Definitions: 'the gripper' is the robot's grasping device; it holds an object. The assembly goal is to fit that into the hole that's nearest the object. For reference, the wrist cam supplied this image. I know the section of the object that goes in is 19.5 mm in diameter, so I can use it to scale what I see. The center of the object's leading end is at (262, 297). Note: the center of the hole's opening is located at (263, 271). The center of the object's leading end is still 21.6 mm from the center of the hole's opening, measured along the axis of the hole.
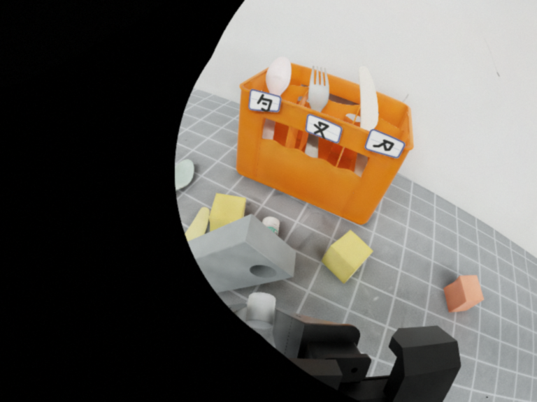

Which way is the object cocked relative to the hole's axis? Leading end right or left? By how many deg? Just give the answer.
Left, 1 deg
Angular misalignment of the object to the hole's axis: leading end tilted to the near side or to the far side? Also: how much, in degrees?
Far side, 4 deg
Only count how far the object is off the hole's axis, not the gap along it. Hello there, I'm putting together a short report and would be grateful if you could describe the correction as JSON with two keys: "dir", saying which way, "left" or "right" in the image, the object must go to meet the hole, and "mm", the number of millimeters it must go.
{"dir": "left", "mm": 2.7}
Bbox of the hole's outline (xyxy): [249, 265, 276, 277]
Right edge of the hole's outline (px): (276, 273)
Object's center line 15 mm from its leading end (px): (259, 316)
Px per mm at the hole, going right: 1.3
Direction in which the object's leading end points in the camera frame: [0.11, -0.69, 0.72]
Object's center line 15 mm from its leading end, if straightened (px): (259, 317)
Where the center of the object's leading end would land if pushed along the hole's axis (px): (266, 272)
